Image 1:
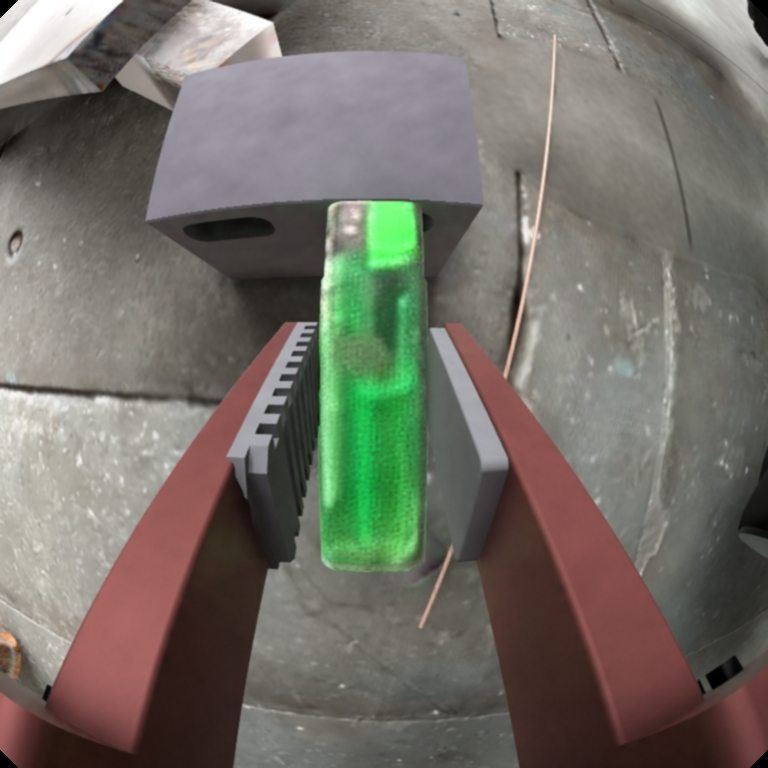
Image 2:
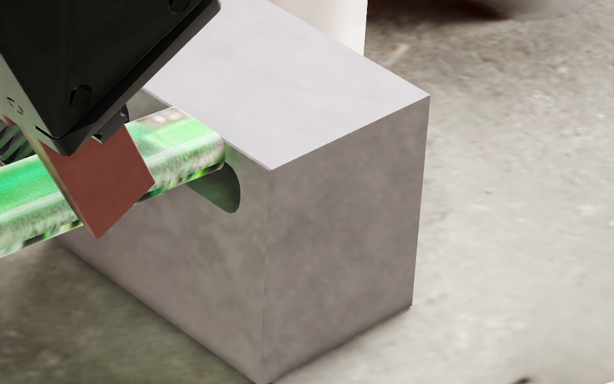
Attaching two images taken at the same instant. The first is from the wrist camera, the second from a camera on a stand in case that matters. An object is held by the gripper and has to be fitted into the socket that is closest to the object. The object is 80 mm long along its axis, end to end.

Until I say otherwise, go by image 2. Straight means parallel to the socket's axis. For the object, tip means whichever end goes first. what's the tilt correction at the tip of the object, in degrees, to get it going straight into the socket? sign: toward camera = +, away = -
+2°
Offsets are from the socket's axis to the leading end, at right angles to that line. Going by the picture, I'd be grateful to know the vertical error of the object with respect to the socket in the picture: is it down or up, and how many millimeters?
Up, 9 mm
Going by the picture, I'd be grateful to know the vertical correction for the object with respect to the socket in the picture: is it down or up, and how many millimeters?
Down, 9 mm
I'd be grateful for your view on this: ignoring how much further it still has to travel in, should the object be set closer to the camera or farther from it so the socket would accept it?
farther
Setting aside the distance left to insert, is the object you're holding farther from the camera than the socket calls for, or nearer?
Nearer
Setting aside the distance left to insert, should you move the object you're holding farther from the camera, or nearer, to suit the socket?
Farther
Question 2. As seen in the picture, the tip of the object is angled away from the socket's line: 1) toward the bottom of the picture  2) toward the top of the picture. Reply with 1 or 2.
1
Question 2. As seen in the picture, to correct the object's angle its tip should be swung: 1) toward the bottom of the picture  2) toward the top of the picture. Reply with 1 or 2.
2
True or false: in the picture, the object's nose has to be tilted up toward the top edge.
True
